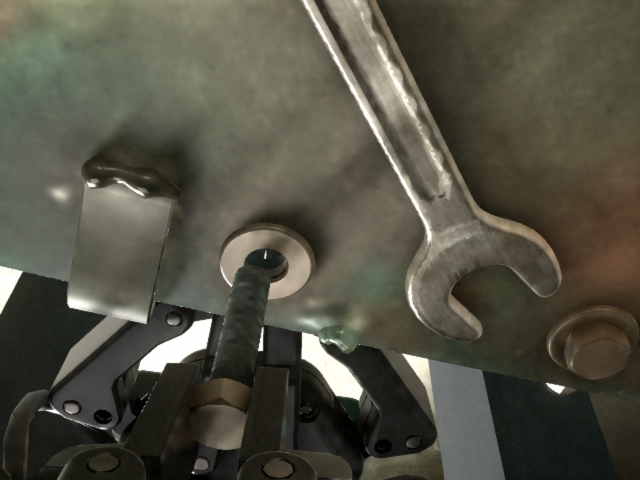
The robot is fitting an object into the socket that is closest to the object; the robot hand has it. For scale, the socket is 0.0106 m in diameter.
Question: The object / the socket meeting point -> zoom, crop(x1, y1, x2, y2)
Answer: crop(160, 230, 340, 410)
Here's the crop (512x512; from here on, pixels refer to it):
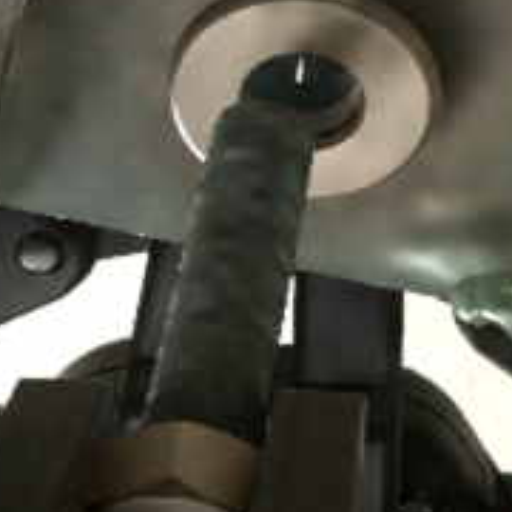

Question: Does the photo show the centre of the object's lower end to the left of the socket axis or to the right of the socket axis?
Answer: left

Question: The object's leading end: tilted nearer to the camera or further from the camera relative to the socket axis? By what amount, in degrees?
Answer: nearer, 1 degree

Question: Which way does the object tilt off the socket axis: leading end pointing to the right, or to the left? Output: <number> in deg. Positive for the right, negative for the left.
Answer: +3

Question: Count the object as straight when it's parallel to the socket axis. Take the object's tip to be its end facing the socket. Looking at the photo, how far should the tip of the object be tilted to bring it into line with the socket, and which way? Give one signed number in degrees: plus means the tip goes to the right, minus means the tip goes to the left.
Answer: -3°

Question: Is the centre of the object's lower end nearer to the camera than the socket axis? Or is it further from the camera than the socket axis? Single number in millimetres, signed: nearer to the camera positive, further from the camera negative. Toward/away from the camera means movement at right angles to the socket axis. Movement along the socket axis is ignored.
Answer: -2.7

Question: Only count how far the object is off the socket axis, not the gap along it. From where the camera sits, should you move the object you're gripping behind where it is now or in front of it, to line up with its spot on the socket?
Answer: In front
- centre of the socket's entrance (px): [302, 102]
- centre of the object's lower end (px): [265, 133]
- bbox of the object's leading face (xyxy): [214, 93, 316, 172]
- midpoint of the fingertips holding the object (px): [192, 507]
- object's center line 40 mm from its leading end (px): [189, 490]
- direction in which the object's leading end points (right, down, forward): [0.07, -0.61, 0.79]
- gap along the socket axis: 1.5 mm
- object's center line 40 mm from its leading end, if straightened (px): [217, 485]
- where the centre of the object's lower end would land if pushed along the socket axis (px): [266, 122]
